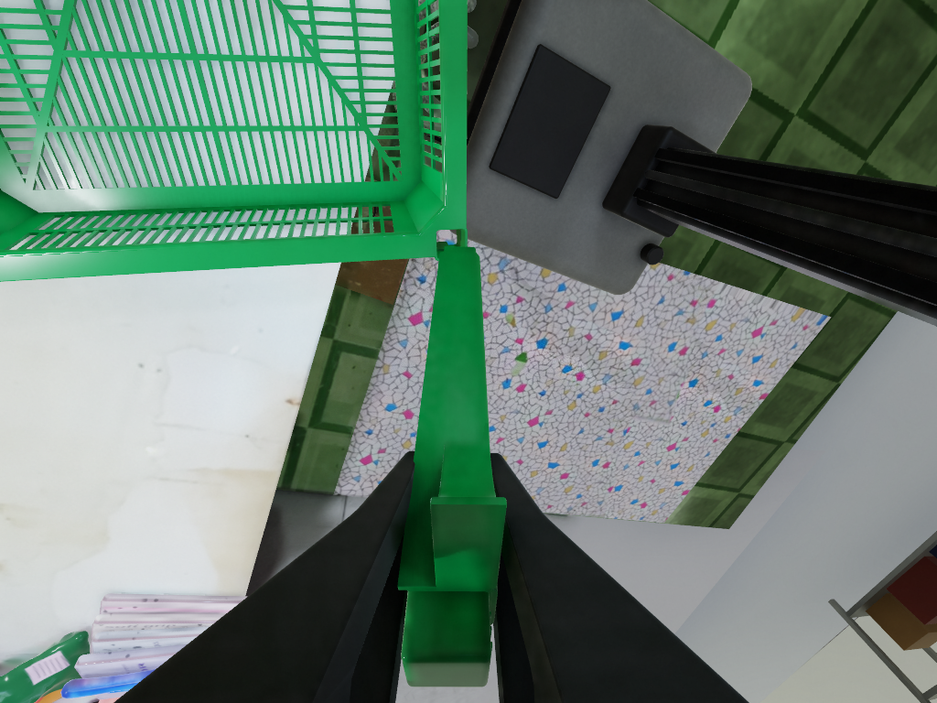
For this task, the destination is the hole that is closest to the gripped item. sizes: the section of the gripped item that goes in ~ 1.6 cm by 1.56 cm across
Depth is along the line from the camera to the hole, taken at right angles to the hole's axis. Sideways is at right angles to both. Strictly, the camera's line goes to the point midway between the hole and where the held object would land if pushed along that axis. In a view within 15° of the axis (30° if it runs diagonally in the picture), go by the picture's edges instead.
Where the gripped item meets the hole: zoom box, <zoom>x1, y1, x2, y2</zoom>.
<zoom>420, 210, 560, 350</zoom>
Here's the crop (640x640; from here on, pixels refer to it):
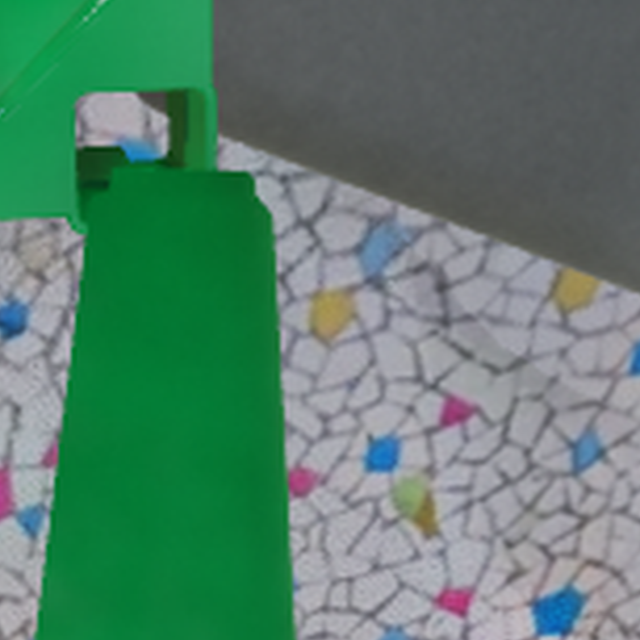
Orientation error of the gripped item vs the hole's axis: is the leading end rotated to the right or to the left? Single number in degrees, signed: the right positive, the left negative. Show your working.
Leading end at [184, 235]
50 mm back along its center line: [176, 476]
If it were straight, that would be at [287, 414]
The difference has a component of 127.8 px to the left
At about 11.19 px/mm, that's 127.8 / 11.19 = 11.4 mm
Its tail end leans asin(11.4 / 50) = 13° that way, so its leading end points to the right
So: +13
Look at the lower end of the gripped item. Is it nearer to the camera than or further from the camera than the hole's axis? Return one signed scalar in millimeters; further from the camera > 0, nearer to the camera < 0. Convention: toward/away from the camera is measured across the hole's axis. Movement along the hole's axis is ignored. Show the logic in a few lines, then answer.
Leading end at [184, 235], hole at [141, 157]
Gap along the axis ≈ 27.4 mm
Pushed straight in, it lands at [143, 164]
Its miss has a component of 6.5 px further from the camera
Scale that way ≈ 7.93 px/mm
Offset = 6.5 / 7.93 = 0.8 mm
So: +0.8
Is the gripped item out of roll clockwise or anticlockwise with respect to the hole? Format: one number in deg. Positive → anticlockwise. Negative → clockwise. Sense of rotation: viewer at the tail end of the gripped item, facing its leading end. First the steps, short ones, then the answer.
Across its leading end, its midline runs from [113, 234] to [254, 235]
Matched to the hole, that would run from [113, 233] to [254, 236]
So it's rolled about 0°
So: 0
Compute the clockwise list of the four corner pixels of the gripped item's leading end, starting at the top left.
[112, 167], [256, 169], [252, 299], [115, 297]
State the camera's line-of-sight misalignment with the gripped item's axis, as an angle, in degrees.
25
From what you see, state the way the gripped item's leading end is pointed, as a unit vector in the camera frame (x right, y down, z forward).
[0.00, -0.61, 0.80]
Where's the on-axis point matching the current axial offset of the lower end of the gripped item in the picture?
[182, 227]
